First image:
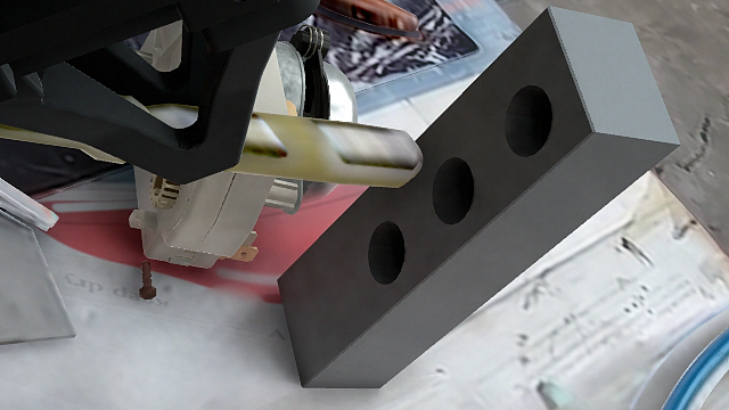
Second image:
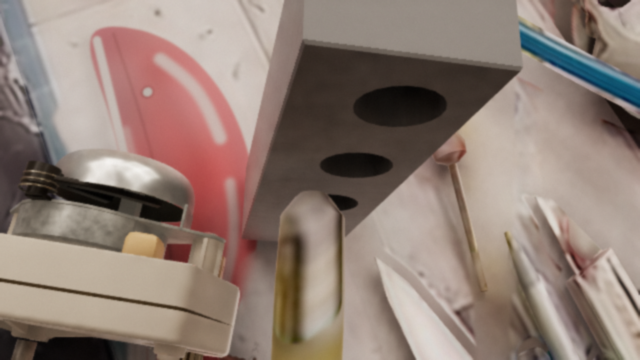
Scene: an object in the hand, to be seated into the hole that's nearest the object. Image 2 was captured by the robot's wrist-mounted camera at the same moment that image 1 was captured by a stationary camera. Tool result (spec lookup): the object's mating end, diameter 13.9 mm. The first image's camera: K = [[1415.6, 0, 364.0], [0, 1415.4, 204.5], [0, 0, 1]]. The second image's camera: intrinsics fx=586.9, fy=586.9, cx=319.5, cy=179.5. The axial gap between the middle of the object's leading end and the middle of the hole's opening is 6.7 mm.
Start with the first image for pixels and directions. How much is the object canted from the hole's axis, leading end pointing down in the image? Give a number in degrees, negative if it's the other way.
-1
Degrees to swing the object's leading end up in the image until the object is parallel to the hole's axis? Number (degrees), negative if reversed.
-1
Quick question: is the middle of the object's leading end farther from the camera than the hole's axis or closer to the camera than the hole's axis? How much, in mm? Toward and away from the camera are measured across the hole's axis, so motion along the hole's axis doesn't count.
farther, 6.9 mm
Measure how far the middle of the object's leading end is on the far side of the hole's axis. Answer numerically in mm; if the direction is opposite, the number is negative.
6.9
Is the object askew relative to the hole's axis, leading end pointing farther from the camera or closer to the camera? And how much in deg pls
closer, 1 degree
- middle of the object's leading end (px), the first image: (416, 160)
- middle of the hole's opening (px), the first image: (452, 191)
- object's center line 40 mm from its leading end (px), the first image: (269, 145)
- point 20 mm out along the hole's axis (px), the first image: (383, 183)
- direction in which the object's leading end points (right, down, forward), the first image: [0.84, 0.07, 0.54]
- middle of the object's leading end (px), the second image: (313, 194)
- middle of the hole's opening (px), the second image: (356, 165)
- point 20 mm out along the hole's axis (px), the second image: (355, 255)
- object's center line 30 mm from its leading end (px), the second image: (307, 336)
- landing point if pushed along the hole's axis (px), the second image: (314, 165)
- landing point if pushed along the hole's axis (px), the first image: (438, 163)
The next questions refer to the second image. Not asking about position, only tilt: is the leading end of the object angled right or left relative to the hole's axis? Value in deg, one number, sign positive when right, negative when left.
1
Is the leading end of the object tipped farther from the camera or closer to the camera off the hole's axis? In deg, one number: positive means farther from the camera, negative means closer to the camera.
-1
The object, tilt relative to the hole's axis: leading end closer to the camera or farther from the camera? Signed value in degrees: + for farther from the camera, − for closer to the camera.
-1
